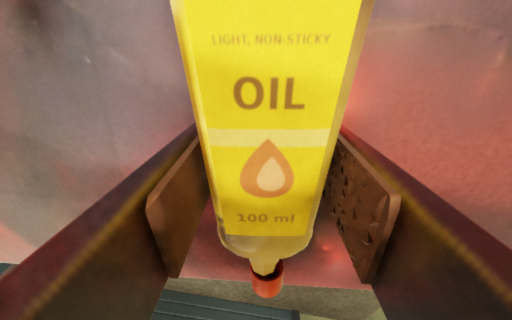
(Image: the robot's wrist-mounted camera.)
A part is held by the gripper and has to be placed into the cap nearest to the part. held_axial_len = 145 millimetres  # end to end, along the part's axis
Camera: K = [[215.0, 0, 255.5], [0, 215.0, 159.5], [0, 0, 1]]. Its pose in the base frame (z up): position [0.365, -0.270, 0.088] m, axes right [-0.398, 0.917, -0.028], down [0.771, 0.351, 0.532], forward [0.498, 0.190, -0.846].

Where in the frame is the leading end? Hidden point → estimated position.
[263, 261]
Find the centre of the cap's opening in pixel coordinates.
[266, 264]
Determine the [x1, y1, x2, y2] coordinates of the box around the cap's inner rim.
[252, 252, 281, 279]
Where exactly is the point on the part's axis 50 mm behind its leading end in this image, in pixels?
[264, 209]
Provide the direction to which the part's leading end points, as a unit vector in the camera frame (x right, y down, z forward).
[0.01, 0.77, 0.63]
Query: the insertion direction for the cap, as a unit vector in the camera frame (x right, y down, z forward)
[0.02, 0.85, 0.53]
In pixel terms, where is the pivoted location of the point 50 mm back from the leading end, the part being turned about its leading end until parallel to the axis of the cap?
[263, 199]
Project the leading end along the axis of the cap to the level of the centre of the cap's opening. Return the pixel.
[263, 264]
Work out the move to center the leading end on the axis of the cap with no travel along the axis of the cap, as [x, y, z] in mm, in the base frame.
[-0.8, 1.8, 0.1]
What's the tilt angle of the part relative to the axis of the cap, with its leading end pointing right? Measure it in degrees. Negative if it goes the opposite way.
-1
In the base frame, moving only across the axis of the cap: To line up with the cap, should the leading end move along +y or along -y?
+y
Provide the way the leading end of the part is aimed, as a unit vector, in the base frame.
[0.91, 0.40, -0.13]
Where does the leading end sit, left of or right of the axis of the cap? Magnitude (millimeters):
left, 2 mm
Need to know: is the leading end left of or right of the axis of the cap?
left
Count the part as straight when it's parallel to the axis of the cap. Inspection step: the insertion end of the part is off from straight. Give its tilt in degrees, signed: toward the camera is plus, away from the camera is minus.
-7°
